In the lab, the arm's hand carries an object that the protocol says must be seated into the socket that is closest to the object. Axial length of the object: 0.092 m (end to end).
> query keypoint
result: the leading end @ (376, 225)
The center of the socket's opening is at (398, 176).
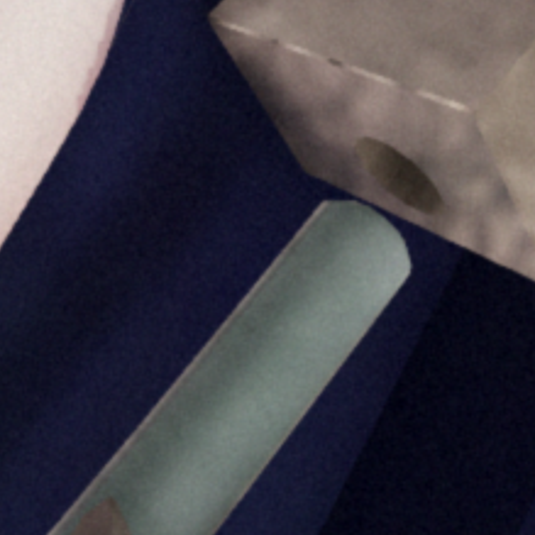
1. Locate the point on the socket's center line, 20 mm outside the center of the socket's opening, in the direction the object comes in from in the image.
(323, 267)
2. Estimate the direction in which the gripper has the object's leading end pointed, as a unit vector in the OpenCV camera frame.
[0.62, -0.68, 0.39]
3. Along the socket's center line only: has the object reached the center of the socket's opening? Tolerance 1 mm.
No
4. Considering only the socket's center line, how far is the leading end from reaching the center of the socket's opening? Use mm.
9.3 mm
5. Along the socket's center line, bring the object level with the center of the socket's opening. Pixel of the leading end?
(410, 183)
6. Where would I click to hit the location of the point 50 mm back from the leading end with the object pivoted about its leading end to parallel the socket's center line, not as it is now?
(166, 480)
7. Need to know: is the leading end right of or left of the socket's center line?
Right
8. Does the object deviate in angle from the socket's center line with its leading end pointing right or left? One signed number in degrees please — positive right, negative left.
-0.8
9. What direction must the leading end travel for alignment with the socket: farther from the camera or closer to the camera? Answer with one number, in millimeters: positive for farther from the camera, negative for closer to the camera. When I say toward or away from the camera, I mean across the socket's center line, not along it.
0.8
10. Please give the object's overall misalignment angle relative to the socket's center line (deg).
2.0 degrees
